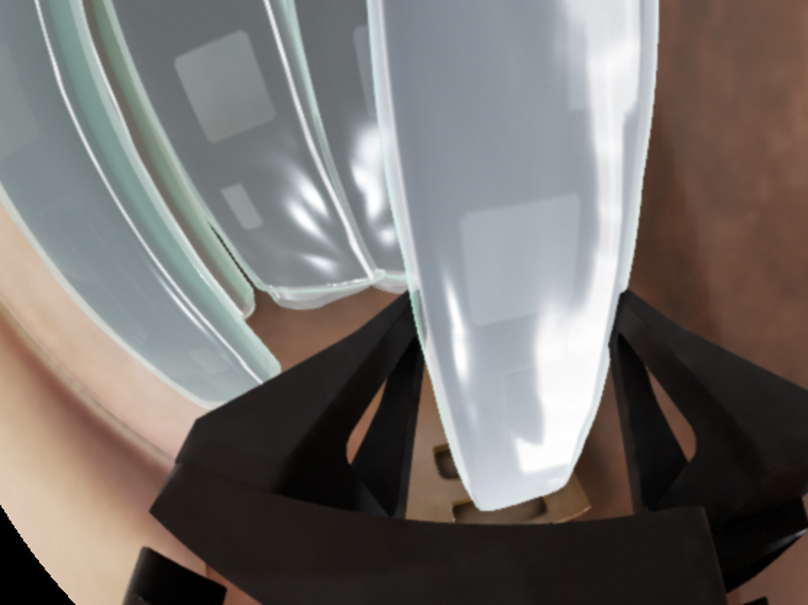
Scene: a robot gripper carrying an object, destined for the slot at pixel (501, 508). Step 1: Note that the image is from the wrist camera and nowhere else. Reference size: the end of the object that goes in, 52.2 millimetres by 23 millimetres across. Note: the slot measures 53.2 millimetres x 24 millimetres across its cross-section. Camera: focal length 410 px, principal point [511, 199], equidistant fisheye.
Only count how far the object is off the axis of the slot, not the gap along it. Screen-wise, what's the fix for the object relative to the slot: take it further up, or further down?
Take it further down on the screen.

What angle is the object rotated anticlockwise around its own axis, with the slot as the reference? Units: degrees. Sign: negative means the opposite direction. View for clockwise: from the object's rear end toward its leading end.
-1

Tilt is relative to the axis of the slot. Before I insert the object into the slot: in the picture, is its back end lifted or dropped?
Lifted

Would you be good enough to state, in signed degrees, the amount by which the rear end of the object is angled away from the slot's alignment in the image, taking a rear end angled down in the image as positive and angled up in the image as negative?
-8°

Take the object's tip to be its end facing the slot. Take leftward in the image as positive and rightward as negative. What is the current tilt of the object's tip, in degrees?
-4°

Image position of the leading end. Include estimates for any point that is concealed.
[518, 484]

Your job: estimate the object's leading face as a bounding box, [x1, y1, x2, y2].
[468, 455, 567, 511]

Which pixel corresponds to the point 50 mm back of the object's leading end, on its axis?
[517, 446]

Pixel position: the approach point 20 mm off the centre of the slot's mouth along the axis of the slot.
[502, 502]

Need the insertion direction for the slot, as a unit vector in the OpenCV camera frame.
[-0.06, 0.80, 0.60]

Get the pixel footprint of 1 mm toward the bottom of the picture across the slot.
1.6

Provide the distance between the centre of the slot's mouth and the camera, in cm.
24.7 cm

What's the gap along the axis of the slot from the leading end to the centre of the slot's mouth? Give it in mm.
Hard to tell when looking along the axis: probably 6 to 31 mm. A look from the side would settle it.

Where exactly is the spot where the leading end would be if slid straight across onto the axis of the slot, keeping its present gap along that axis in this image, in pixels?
[502, 504]

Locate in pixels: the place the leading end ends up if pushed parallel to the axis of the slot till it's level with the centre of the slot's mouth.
[516, 490]

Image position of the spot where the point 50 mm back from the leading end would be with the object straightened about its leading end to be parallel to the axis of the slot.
[526, 459]
